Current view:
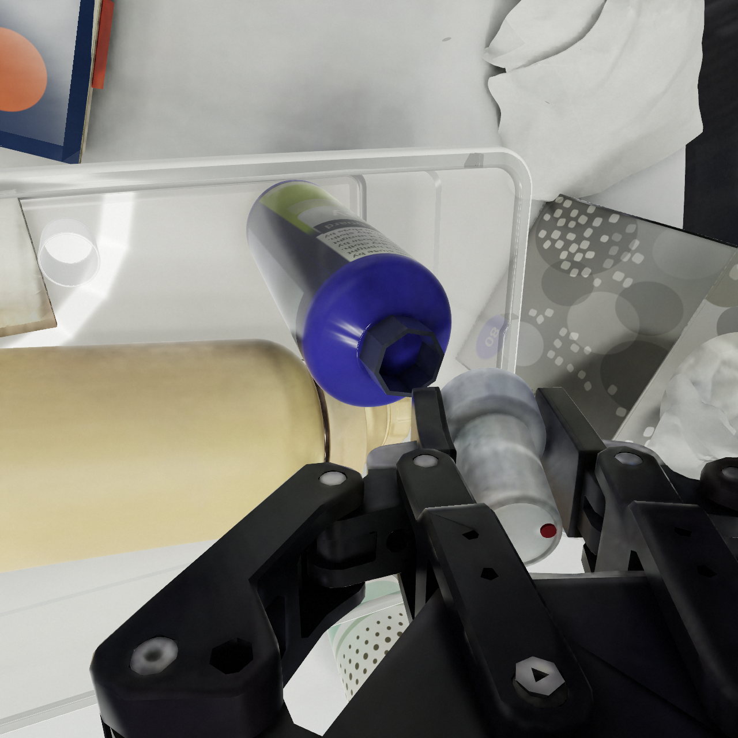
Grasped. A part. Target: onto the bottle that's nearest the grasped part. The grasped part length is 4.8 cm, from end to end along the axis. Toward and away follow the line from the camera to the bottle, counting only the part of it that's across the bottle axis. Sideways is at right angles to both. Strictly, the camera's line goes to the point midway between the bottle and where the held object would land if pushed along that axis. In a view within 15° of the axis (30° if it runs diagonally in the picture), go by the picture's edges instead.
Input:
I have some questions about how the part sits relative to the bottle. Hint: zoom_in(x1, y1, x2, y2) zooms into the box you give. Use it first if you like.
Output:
zoom_in(288, 260, 738, 710)
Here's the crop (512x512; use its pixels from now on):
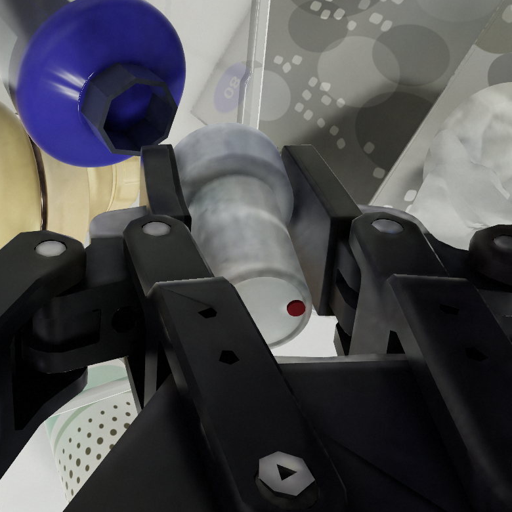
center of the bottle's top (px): (138, 118)
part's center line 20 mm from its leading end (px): (239, 223)
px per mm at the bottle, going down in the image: 3.9
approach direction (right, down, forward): [-0.38, -0.41, 0.83]
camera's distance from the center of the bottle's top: 18.9 cm
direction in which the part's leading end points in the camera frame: [-0.02, -0.45, 0.89]
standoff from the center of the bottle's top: 26.4 mm

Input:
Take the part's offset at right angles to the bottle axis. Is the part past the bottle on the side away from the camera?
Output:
Yes

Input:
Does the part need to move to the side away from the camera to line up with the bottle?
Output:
No

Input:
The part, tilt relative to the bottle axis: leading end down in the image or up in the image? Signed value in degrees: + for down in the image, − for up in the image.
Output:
-15.8

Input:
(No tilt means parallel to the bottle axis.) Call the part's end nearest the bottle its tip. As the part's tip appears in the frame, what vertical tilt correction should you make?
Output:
Tip tilted down

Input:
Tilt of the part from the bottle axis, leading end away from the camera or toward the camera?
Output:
away

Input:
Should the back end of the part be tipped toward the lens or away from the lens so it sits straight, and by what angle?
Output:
Away from the lens, 14.9°
